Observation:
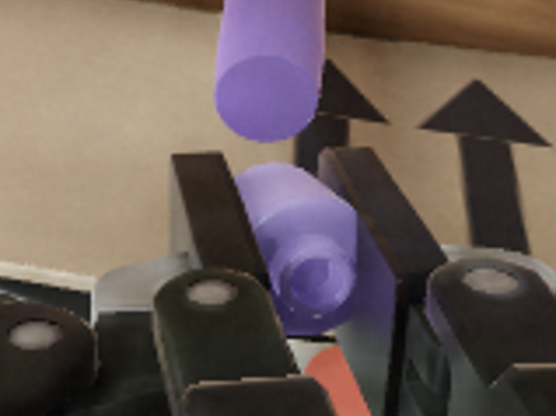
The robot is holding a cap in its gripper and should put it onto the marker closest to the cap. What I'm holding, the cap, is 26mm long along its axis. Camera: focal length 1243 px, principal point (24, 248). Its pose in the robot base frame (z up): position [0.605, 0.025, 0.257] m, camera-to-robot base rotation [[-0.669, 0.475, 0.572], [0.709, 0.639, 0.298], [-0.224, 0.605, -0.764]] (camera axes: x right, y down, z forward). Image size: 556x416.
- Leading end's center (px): (270, 216)
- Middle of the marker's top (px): (265, 100)
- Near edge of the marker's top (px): (271, 54)
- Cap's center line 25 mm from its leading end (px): (311, 281)
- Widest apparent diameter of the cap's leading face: 118 px
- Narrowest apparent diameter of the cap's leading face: 108 px
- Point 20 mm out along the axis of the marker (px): (254, 173)
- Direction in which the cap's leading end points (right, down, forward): [-0.01, -0.33, 0.94]
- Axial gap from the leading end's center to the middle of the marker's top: 26.3 mm
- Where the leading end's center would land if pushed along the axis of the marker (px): (282, 116)

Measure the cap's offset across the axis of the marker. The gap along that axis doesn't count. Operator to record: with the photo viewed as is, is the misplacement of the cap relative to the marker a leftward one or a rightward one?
Rightward

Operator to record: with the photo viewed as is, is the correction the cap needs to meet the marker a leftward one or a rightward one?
Leftward

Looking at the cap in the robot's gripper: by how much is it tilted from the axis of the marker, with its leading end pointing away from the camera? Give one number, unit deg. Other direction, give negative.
19

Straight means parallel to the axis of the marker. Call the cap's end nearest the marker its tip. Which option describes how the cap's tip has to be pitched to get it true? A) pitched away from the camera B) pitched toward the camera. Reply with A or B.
B

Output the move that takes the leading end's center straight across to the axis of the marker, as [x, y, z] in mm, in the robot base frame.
[0.2, -3.8, 0.0]

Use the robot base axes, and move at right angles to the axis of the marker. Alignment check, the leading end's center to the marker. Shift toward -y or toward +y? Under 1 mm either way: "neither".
-y

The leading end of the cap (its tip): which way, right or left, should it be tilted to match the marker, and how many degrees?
Right, 13°

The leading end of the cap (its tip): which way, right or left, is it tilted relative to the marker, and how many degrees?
Left, 13°

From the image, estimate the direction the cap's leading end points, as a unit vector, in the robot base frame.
[0.39, 0.07, -0.92]

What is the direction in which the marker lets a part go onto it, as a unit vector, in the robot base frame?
[0.00, 0.00, -1.00]

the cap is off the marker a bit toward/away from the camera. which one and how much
away, 2.5 mm

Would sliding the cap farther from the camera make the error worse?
Yes
